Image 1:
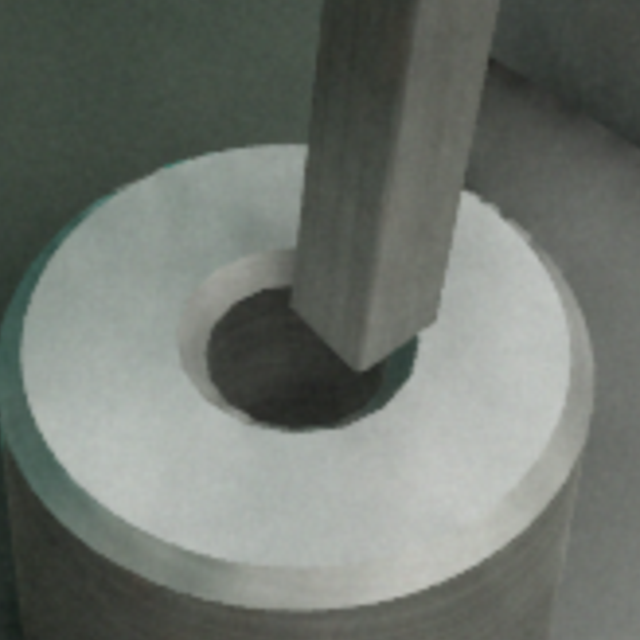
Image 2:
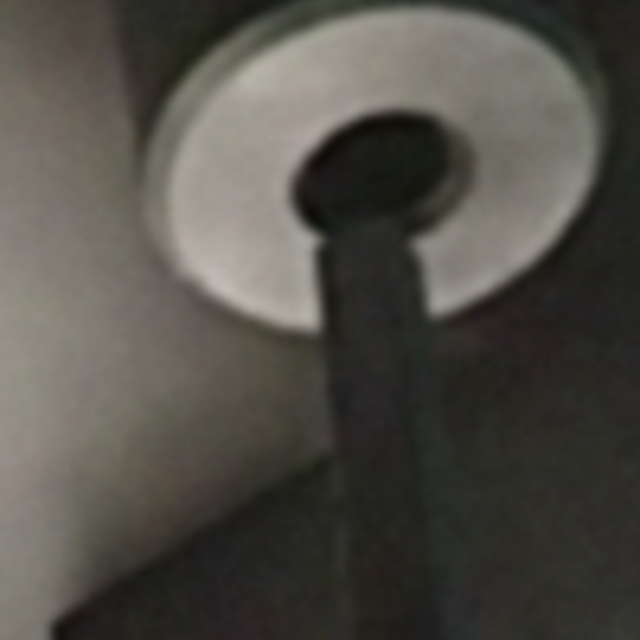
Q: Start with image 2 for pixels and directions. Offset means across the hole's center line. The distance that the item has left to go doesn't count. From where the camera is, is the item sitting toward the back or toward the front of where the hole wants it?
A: back
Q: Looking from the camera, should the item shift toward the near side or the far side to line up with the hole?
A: Near side
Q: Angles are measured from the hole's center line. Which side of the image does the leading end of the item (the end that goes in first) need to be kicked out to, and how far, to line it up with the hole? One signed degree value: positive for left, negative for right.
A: 6.2°
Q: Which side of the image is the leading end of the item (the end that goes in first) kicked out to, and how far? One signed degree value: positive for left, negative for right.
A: -6.2°
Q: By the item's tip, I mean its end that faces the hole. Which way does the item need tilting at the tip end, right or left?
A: Left
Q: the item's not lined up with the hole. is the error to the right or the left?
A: to the left
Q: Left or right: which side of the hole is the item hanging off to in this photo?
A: left
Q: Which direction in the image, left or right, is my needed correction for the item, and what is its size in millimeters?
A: Right, 3.2 mm
